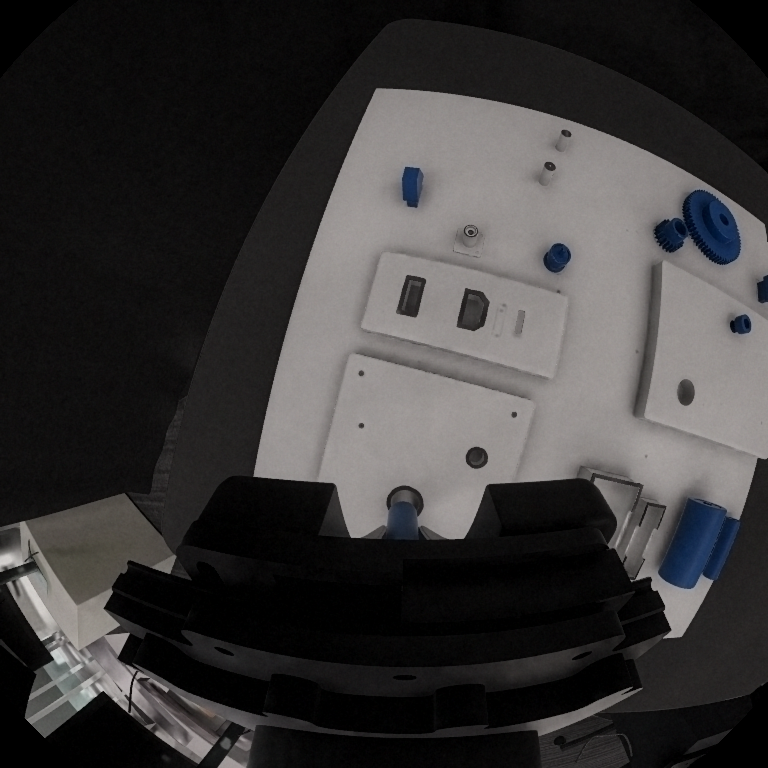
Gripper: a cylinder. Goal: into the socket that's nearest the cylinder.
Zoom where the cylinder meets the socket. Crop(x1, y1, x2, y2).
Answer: crop(360, 460, 460, 560)
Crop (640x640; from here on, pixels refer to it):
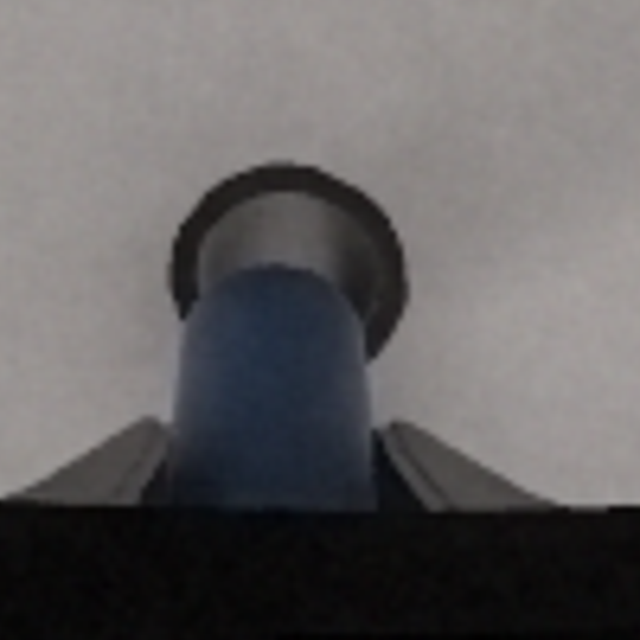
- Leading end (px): (272, 347)
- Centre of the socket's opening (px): (288, 280)
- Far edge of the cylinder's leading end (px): (243, 425)
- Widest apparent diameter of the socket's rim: 188 px
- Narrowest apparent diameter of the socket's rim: 173 px
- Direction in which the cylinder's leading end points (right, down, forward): [0.05, 0.01, 1.00]
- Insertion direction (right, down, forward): [0.17, 0.03, 0.98]
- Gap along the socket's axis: 8.6 mm
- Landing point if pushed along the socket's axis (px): (283, 315)
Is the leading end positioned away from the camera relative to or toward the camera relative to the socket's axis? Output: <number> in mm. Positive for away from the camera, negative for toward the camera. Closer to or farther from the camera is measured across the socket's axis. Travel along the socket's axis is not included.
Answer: 3.4
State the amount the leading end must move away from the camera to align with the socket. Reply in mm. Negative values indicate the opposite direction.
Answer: -3.4
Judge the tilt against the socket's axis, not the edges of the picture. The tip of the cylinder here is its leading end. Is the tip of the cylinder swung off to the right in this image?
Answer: No.
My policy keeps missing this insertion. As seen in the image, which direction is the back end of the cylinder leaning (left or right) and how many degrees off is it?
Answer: Right, 7 degrees
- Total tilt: 7 degrees
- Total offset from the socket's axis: 3.5 mm
